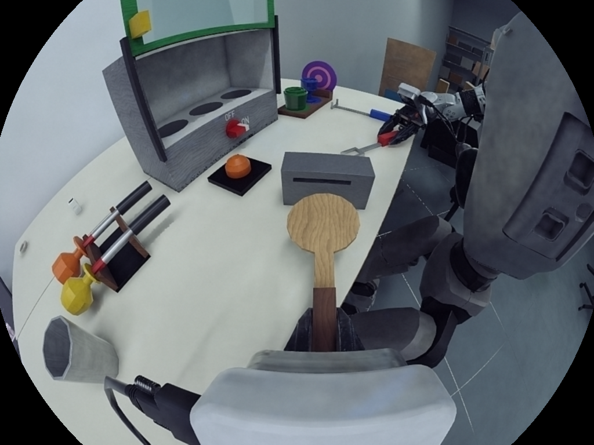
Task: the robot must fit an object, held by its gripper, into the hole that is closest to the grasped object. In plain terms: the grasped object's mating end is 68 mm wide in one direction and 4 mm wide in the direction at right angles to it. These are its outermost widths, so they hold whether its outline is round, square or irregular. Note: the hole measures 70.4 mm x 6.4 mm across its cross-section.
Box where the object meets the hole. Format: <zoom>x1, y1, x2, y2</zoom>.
<zoom>130, 100, 420, 390</zoom>
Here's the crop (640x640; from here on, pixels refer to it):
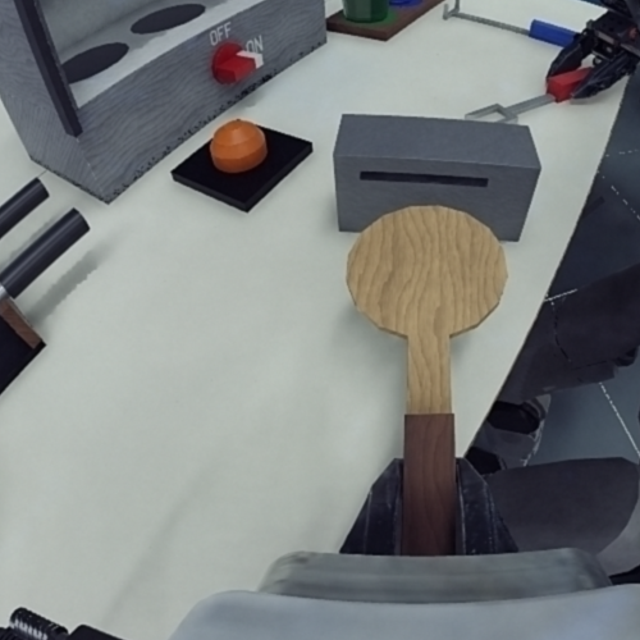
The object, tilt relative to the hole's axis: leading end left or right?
Left
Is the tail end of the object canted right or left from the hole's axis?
Right
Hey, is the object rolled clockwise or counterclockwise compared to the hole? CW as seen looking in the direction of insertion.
Counterclockwise
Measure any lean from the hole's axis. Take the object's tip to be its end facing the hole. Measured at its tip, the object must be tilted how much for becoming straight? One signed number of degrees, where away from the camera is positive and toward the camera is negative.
+4°
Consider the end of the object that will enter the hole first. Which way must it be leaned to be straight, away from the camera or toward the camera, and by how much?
Away from the camera, 4°
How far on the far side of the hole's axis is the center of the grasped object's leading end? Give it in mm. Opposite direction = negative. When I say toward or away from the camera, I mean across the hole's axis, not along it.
-11.8
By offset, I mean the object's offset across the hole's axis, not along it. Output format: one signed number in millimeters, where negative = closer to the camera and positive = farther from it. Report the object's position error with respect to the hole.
-11.8
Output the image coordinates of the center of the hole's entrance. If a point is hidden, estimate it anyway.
(424, 178)
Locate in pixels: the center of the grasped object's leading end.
(424, 208)
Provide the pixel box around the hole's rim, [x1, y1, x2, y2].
[359, 170, 488, 187]
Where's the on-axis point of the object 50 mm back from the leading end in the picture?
(427, 299)
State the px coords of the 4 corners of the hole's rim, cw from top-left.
(359, 170), (488, 178), (486, 187), (359, 179)
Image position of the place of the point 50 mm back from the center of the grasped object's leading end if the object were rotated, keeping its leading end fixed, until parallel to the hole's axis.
(424, 294)
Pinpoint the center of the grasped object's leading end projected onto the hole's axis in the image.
(424, 226)
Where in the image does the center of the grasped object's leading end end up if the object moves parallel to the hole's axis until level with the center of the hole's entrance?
(424, 161)
